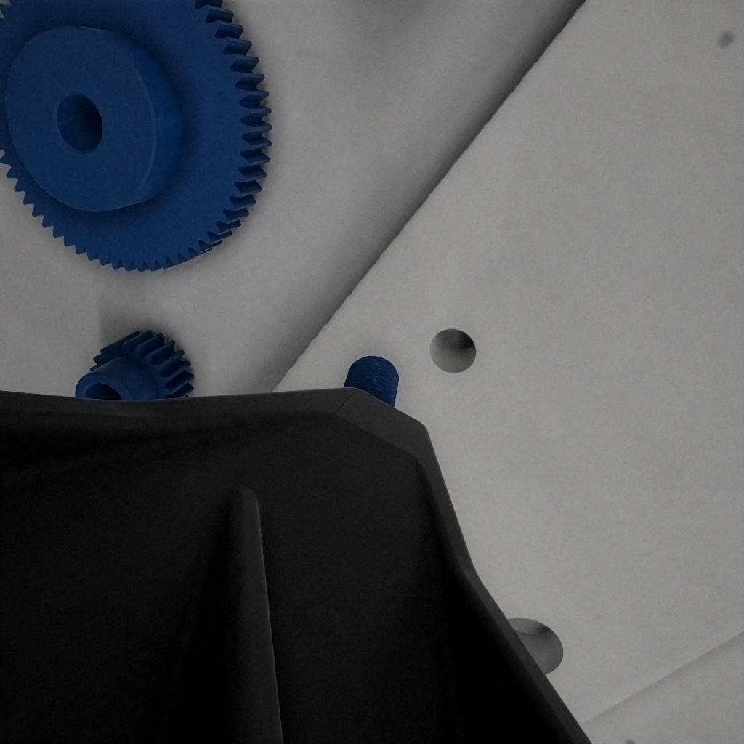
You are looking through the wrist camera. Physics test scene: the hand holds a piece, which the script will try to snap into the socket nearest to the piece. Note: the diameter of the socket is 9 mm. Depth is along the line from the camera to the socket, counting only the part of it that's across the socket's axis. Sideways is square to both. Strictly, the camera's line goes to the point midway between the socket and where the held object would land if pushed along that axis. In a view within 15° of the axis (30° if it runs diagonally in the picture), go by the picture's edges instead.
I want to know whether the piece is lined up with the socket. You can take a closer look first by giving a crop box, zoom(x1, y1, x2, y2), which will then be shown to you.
zoom(300, 250, 500, 450)
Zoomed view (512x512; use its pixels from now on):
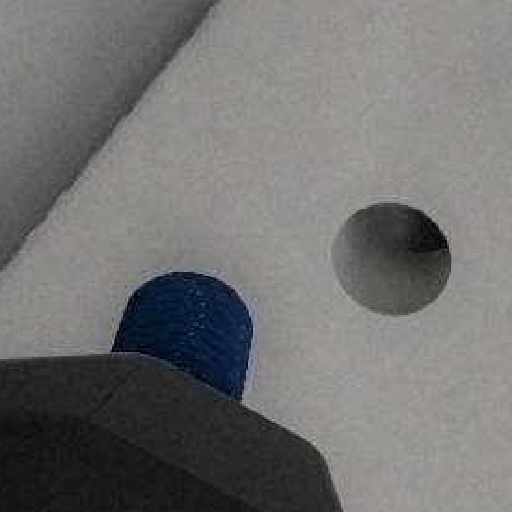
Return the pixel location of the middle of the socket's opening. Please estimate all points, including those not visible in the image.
(390, 260)
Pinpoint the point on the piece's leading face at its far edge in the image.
(158, 376)
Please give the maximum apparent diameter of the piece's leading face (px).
131 px
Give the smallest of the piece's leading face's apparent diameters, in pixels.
113 px
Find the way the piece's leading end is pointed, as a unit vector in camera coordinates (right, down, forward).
[0.13, -0.47, 0.87]
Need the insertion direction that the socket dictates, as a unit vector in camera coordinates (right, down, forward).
[0.28, -0.37, 0.89]
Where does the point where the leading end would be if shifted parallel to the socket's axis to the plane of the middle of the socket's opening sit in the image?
(284, 195)
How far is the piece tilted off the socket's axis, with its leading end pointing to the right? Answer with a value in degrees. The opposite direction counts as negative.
-11
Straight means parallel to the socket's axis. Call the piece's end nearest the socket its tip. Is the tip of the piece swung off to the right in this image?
No.
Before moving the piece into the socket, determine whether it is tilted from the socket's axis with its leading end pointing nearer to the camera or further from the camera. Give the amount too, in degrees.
Nearer, 1°
